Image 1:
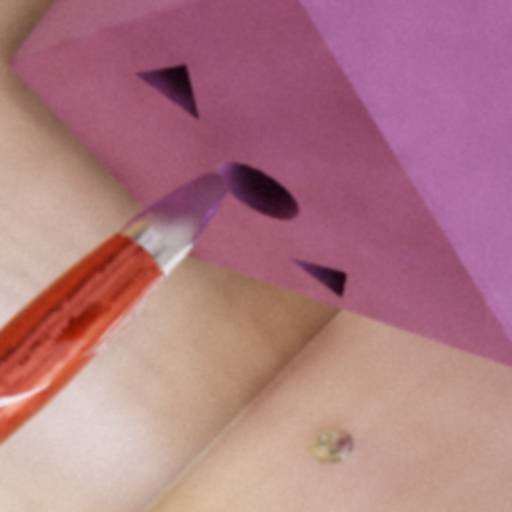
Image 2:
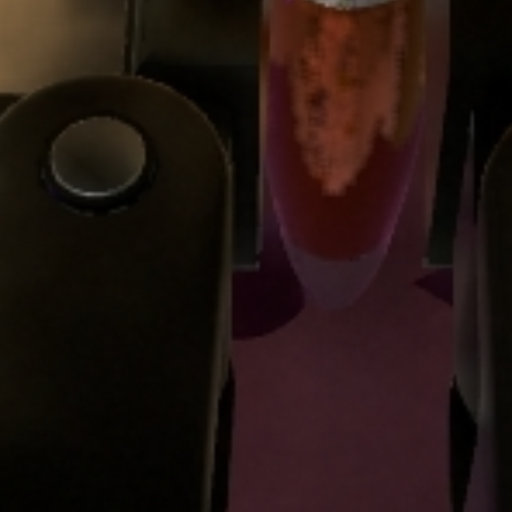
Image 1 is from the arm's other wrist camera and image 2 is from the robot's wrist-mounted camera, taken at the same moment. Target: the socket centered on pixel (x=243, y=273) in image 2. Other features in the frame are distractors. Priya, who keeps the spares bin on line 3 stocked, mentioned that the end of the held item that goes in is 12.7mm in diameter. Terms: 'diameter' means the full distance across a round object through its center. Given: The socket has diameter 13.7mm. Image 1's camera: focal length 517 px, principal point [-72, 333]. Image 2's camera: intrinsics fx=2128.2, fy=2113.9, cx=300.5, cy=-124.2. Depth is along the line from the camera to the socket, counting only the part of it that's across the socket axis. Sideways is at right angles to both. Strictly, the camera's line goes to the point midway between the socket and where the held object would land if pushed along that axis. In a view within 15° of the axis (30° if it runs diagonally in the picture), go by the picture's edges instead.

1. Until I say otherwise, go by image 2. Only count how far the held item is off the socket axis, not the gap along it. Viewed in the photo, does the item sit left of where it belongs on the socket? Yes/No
No

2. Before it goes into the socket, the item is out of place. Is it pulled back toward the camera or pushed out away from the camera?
Pulled back

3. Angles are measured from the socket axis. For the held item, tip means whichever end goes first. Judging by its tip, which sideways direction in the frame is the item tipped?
Left

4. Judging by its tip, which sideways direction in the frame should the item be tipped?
Right

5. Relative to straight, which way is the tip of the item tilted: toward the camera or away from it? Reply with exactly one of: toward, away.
away
